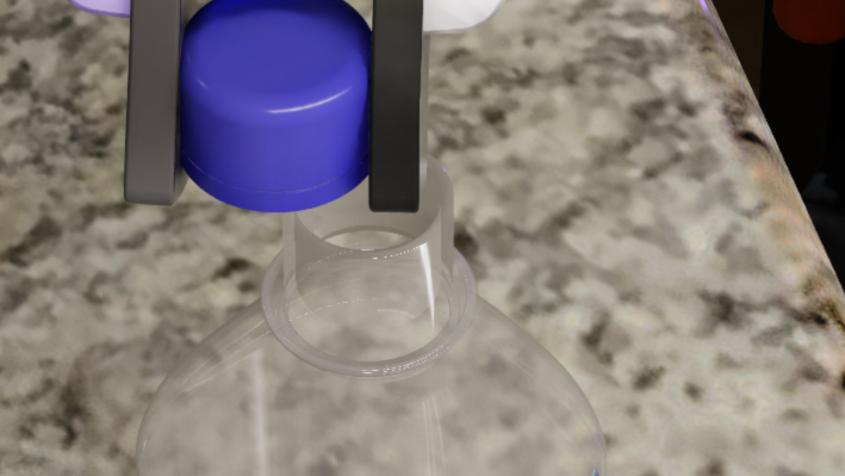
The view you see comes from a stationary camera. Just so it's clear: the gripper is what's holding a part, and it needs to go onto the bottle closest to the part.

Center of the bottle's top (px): [367, 196]
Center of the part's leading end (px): [279, 140]
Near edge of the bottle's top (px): [369, 259]
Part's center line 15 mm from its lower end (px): [276, 65]
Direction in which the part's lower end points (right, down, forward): [0.01, 0.69, 0.73]
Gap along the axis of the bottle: 9.8 mm
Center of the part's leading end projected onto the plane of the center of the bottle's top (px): [281, 187]
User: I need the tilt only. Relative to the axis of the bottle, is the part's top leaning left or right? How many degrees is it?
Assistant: 0°
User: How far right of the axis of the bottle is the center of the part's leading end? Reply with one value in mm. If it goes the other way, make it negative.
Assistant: -12.6
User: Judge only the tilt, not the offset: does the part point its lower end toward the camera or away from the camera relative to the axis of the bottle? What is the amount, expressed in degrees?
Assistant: 0°
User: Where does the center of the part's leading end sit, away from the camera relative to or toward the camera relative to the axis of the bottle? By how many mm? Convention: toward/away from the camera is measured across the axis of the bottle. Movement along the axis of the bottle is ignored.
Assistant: Away, 2.2 mm
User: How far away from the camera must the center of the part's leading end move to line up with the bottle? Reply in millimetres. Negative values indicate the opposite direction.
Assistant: -2.2
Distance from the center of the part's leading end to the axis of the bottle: 12.8 mm
